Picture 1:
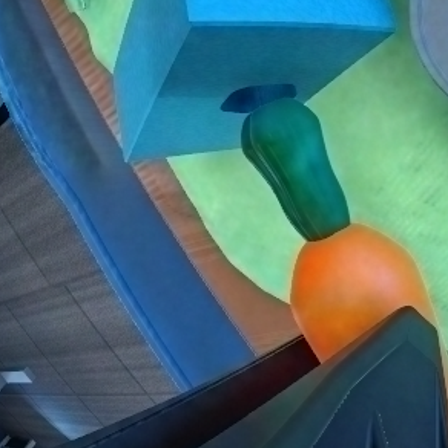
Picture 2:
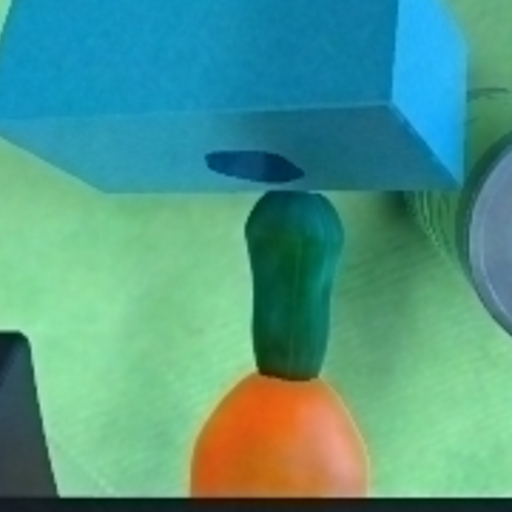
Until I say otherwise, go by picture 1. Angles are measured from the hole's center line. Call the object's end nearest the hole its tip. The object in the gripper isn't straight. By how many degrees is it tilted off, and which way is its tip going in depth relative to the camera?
10°, tip toward the camera
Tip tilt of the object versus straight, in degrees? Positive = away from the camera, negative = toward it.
-10°
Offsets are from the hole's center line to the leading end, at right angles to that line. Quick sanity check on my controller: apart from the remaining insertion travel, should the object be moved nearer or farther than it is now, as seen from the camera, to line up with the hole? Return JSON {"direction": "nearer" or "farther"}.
{"direction": "farther"}
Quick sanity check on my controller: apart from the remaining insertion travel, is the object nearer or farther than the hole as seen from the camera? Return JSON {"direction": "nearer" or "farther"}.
{"direction": "nearer"}
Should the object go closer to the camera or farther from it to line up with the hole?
Farther
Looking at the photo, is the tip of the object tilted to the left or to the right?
To the left.
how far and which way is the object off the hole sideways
1.4 mm right
